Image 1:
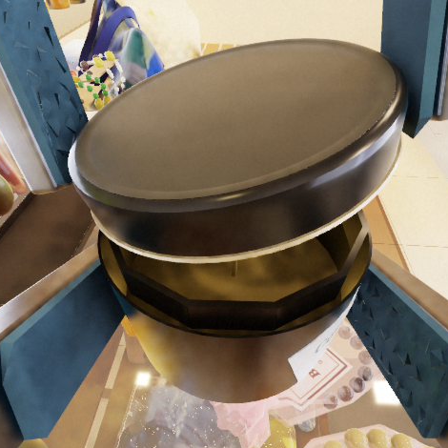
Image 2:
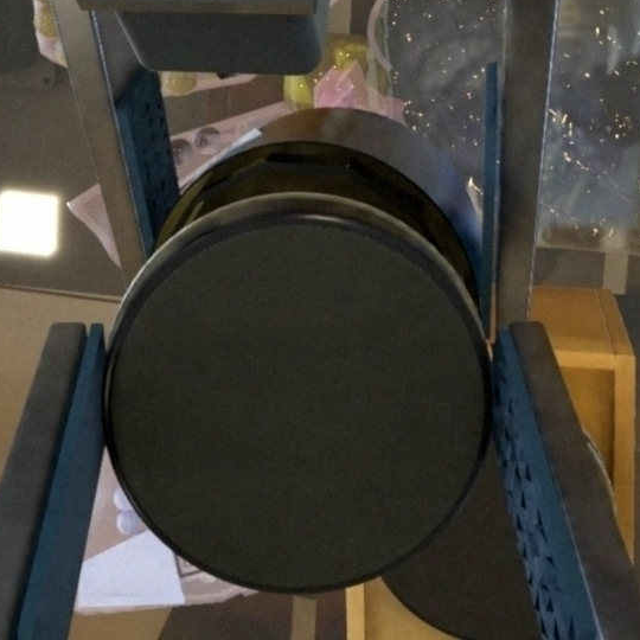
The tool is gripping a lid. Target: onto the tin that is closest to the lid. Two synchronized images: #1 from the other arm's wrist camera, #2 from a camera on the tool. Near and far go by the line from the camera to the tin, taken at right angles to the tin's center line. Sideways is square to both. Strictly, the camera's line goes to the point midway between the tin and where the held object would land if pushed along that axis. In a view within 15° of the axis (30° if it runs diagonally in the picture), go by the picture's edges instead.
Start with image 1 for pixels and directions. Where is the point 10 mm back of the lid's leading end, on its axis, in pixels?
(222, 101)
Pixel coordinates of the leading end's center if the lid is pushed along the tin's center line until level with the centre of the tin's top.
(232, 182)
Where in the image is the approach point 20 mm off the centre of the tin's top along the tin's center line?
(236, 109)
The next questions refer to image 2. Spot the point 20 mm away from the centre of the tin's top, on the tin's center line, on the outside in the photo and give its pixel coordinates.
(280, 363)
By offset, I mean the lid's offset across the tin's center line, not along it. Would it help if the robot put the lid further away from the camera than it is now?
No
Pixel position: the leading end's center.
(296, 381)
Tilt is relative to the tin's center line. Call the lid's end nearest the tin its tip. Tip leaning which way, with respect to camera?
Away from the camera.
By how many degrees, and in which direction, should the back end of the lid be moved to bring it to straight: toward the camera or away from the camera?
7°, away from the camera
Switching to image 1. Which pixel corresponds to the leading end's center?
(233, 148)
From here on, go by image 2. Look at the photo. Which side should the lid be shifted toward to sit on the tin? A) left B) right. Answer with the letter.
A
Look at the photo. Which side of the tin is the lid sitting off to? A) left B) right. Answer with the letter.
B
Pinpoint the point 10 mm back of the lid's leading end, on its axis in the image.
(298, 407)
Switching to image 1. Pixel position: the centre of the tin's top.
(234, 202)
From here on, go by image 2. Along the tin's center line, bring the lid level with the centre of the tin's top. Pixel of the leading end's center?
(306, 360)
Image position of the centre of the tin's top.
(302, 317)
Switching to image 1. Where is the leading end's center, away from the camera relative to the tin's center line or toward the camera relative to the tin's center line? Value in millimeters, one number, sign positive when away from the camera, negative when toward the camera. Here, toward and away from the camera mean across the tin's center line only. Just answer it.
8.2
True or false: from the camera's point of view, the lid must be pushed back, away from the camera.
False
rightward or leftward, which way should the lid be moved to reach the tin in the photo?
rightward
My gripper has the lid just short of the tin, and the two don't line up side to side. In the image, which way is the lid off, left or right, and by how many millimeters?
Left, 0.6 mm
